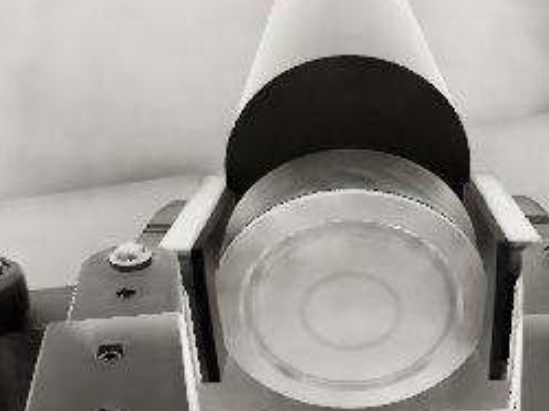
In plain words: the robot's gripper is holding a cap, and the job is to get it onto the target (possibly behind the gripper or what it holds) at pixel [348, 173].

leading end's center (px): (349, 262)
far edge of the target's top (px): (353, 275)
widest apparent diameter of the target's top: 248 px
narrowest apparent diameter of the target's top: 219 px
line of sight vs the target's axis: 27°
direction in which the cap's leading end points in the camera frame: [-0.03, -0.33, 0.94]
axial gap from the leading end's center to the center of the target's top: 8.5 mm
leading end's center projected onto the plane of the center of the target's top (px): (348, 234)

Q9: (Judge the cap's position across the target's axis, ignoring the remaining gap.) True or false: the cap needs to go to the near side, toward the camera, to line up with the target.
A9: True

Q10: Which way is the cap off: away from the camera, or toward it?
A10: away
